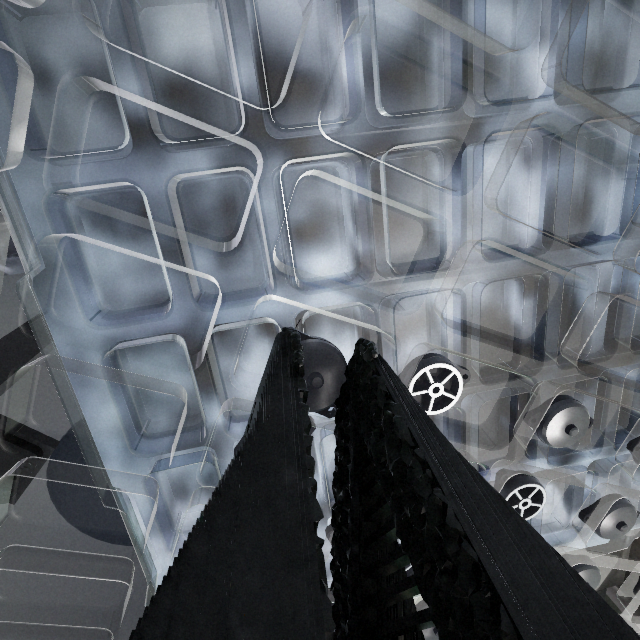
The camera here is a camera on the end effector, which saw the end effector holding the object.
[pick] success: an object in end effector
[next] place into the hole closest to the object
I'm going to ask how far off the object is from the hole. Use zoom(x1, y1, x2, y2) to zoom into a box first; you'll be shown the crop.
zoom(100, 150, 470, 520)
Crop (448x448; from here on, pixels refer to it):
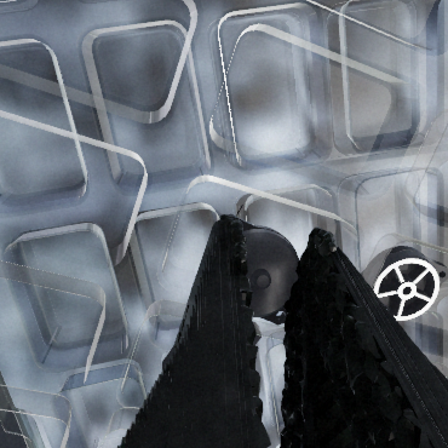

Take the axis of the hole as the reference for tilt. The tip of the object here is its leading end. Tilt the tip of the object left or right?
Right

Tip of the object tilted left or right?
Left

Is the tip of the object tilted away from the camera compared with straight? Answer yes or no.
yes

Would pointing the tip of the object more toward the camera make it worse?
No

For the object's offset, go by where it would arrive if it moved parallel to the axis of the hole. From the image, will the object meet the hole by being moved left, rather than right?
No
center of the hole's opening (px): [263, 256]
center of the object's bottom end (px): [253, 268]
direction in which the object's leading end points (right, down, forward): [-0.23, -0.16, 0.96]
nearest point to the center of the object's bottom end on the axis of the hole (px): [266, 265]
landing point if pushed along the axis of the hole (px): [250, 259]
